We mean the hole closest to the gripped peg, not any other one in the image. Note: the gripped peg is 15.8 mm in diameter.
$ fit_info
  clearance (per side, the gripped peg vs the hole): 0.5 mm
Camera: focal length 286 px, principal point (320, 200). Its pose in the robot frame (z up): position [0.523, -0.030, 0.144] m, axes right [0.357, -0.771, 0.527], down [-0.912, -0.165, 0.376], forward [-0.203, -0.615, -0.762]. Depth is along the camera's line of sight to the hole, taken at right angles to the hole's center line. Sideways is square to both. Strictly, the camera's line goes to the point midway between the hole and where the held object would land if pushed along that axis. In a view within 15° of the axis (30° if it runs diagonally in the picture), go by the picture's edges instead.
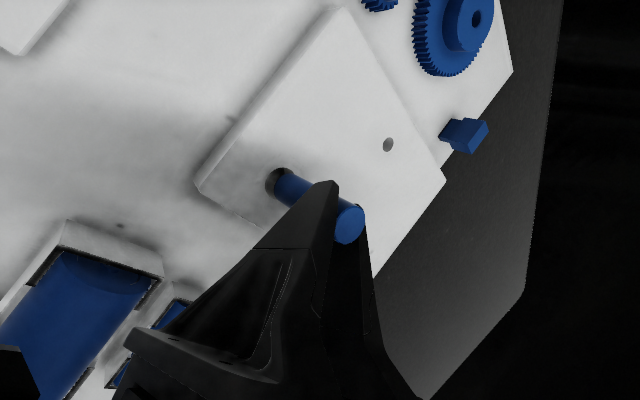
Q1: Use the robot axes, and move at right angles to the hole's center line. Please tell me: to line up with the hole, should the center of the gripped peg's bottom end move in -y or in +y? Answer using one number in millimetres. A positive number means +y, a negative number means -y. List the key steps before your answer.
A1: Move down in the image ≈ 0.4 mm, along [-0.93, 0.37, 0.00]
Move away from the camera ≈ -3.3 mm, along [-0.37, -0.93, 0.00]
y: 0.4 × 0.37 + -3.3 × -0.93 = 3.2 mm
Final answer: 3.2
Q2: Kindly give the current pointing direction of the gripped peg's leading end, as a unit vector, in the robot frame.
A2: [-0.06, 0.03, -1.00]
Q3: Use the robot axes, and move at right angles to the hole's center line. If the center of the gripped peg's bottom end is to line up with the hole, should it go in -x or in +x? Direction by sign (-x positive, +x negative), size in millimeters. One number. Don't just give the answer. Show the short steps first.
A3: Move down in the image ≈ 0.4 mm, along [-0.93, 0.37, 0.00]
Move away from the camera ≈ -3.3 mm, along [-0.37, -0.93, 0.00]
x: 0.4 × -0.93 + -3.3 × -0.37 = 0.8 mm
Final answer: -0.8
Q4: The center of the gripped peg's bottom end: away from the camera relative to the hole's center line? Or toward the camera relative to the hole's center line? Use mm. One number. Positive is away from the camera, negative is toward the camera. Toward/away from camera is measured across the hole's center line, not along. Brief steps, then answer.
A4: Leading end at (287, 187), hole at (281, 183)
Gap along the axis ≈ 1.8 mm
Pushed straight in, it lands at (285, 186)
Its miss has a component of 5.5 px away from the camera
Scale that way ≈ 1.66 px/mm
Offset = 5.5 / 1.66 = 3.3 mm
Final answer: 3.3
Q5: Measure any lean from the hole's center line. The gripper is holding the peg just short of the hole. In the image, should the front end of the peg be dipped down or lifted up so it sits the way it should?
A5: up
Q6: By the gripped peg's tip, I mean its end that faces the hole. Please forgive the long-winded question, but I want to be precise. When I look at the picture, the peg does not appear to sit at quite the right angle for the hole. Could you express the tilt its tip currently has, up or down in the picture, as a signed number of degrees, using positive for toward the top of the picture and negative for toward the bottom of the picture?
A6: -4°
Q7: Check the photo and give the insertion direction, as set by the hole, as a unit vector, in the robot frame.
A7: [0.00, 0.00, -1.00]
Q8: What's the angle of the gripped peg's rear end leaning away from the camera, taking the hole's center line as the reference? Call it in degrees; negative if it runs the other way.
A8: 0
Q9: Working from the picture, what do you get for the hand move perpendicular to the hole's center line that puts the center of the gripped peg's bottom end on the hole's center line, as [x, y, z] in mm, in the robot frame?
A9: [0.9, 3.2, 0.0]
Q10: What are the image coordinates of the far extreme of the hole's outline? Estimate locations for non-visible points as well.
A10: (291, 192)
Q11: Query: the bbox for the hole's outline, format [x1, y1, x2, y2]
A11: [265, 167, 295, 199]
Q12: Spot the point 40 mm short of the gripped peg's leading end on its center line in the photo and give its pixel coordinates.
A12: (335, 216)
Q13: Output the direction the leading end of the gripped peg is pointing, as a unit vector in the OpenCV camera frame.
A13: [-0.57, -0.32, 0.75]
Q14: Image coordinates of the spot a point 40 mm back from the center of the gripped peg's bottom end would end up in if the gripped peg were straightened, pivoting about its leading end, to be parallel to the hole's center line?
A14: (331, 222)
